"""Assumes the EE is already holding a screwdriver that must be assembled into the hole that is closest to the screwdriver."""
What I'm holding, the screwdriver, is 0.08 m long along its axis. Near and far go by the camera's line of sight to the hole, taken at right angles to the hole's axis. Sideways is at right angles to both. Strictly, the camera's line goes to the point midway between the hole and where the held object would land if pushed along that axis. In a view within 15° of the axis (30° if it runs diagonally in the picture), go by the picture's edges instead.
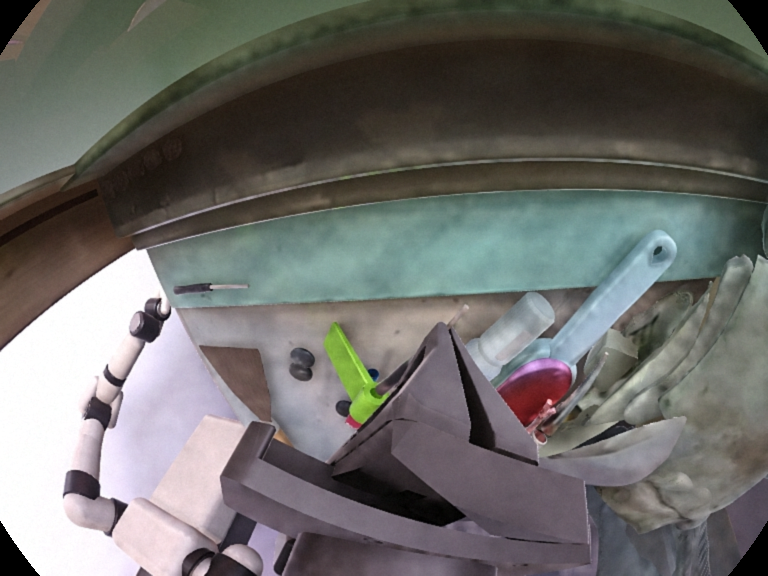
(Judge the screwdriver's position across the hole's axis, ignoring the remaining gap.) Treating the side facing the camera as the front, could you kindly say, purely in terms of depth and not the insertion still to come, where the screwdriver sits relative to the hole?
In front of it
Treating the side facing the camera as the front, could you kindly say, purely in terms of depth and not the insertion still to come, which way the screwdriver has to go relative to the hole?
Toward the back
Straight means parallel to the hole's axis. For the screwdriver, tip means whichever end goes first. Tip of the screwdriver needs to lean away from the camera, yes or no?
No
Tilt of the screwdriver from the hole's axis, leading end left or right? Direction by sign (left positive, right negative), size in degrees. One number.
12
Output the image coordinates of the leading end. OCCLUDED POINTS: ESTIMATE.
(380, 390)
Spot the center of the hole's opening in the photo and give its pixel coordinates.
(376, 393)
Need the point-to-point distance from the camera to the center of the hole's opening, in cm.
19.7 cm
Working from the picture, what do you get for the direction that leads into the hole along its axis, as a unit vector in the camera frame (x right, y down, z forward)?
[-0.42, 0.76, 0.50]
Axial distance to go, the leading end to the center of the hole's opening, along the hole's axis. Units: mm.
9.5 mm
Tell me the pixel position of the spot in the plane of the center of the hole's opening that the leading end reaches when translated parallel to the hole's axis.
(374, 398)
